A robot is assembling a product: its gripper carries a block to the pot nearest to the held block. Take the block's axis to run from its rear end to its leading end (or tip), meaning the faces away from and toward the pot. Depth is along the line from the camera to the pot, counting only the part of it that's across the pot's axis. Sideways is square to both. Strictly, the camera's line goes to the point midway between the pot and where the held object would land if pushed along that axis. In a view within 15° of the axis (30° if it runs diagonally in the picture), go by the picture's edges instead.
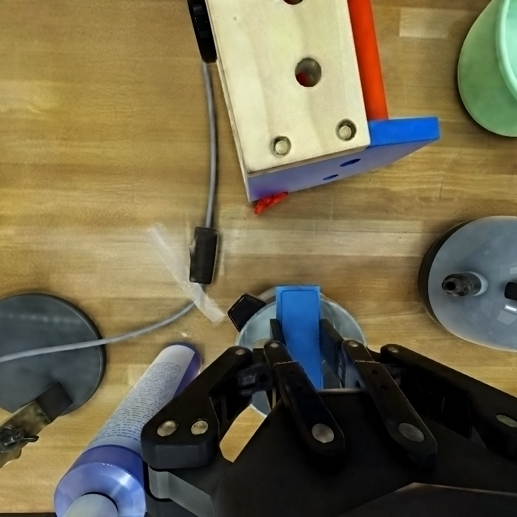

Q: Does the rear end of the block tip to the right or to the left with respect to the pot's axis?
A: right
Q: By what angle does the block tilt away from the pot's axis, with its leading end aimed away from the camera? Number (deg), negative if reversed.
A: +10
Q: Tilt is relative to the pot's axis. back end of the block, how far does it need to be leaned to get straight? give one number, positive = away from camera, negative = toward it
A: +10°
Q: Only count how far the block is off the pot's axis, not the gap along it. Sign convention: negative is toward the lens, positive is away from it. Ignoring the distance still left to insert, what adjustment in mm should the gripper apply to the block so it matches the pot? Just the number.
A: 30.4
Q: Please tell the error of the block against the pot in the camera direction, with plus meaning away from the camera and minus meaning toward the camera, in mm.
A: -30.4 mm
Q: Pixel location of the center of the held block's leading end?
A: (297, 349)
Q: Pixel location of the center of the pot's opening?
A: (300, 362)
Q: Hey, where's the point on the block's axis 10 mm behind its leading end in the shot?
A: (300, 353)
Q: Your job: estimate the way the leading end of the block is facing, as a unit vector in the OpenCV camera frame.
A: [-0.02, 0.08, 1.00]
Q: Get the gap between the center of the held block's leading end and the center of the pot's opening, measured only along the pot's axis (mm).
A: 28.7 mm
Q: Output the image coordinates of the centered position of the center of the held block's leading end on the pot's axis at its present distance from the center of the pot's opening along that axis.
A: (308, 384)
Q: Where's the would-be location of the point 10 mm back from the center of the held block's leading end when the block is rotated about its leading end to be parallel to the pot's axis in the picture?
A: (300, 356)
